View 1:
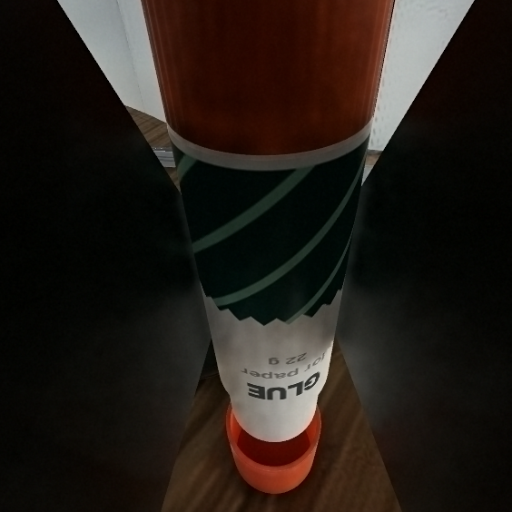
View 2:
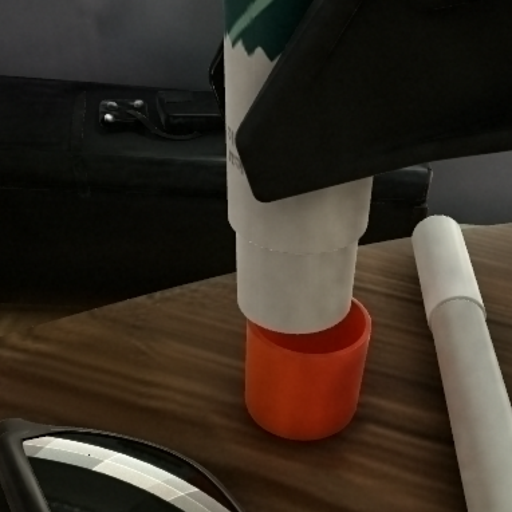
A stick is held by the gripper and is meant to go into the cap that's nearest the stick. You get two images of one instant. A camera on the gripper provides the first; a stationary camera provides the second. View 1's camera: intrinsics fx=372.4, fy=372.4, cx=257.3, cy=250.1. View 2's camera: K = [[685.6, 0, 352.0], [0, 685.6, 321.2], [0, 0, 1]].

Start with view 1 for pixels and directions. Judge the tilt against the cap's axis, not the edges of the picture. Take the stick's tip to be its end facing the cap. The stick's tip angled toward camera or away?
toward
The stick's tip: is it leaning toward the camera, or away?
toward
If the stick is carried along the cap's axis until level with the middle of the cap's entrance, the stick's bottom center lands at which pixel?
[273, 405]
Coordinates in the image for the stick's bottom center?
[273, 397]
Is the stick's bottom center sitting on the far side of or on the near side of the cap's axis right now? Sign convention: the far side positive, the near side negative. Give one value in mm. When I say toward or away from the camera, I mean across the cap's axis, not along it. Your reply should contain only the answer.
3.7
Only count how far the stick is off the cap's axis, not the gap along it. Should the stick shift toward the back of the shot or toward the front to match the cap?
Toward the front
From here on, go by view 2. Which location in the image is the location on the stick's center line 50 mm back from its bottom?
[306, 51]
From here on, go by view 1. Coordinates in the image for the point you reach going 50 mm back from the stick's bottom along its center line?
[271, 272]
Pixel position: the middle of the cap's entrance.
[273, 418]
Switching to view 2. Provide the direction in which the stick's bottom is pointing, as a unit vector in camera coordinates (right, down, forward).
[-0.09, 0.79, 0.61]
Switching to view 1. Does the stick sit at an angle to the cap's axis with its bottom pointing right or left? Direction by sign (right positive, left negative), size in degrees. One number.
0.3
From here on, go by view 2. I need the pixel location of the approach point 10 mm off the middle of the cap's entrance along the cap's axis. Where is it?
[314, 278]
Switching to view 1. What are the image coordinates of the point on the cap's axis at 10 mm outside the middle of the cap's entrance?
[273, 403]
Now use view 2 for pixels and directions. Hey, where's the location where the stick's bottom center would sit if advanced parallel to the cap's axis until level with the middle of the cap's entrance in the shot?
[292, 318]
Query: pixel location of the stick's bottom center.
[294, 298]
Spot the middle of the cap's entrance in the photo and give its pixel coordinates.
[310, 317]
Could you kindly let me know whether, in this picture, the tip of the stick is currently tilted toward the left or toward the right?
The tip is tilted toward the right.
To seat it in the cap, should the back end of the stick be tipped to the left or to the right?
right
